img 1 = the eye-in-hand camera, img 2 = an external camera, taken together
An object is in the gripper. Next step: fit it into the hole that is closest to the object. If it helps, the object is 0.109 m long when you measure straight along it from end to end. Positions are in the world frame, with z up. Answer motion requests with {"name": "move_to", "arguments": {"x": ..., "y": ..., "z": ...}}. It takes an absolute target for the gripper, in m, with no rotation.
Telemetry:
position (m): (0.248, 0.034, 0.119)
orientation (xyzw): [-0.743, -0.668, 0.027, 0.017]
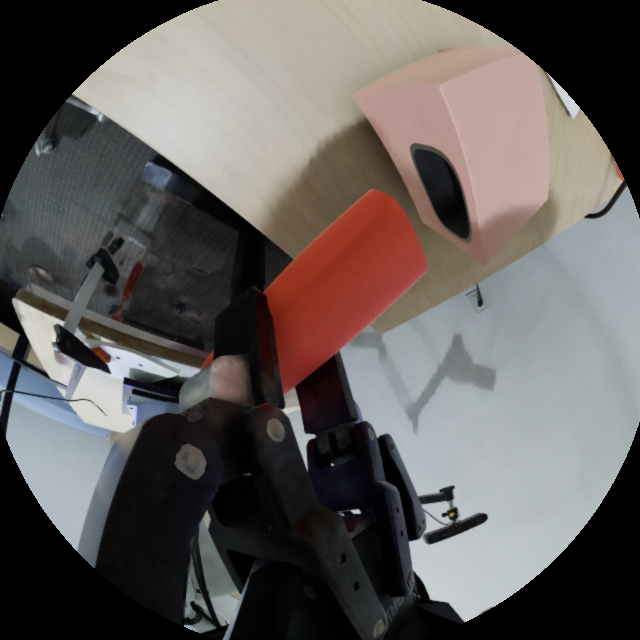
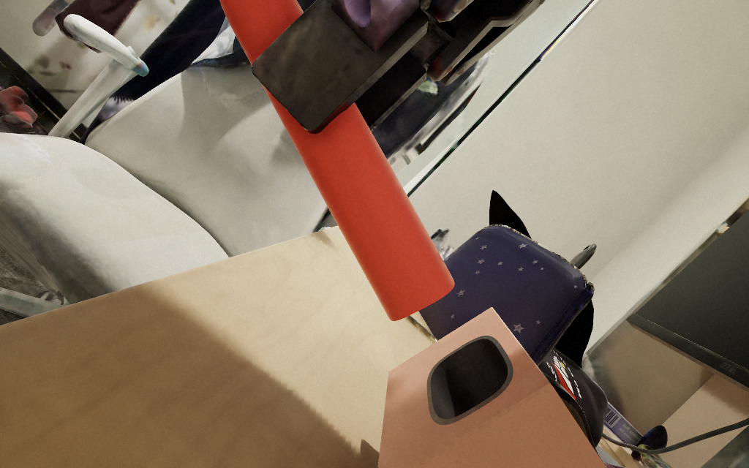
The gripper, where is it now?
(0.248, 0.034, 0.119)
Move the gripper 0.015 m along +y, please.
{"name": "move_to", "arguments": {"x": 0.248, "y": 0.049, "z": 0.119}}
